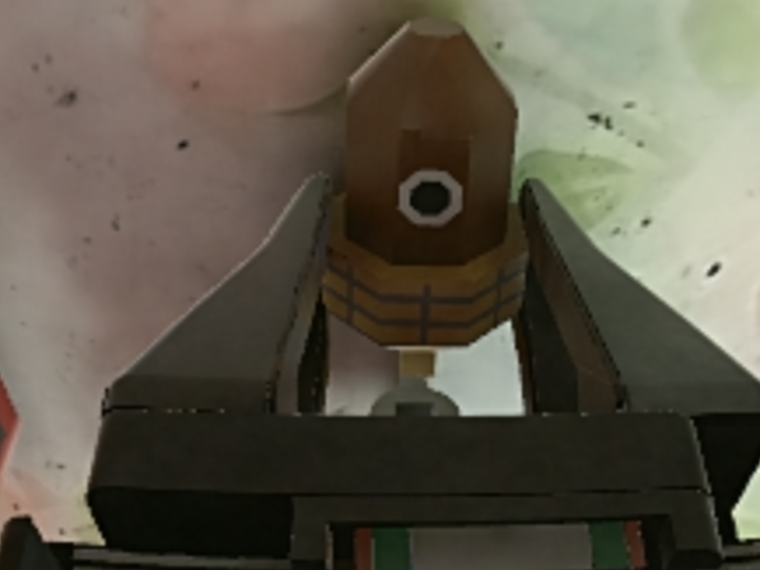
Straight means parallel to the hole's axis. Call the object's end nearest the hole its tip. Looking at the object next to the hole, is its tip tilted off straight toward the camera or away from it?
Its tip is tilted off toward the camera.

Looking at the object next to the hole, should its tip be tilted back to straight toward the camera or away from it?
Its tip should be tilted back away from the camera.

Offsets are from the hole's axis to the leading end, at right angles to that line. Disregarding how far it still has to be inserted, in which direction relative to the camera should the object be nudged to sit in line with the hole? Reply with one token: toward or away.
toward

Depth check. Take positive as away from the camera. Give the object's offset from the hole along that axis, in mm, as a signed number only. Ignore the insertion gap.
+6

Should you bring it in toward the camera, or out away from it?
In toward the camera
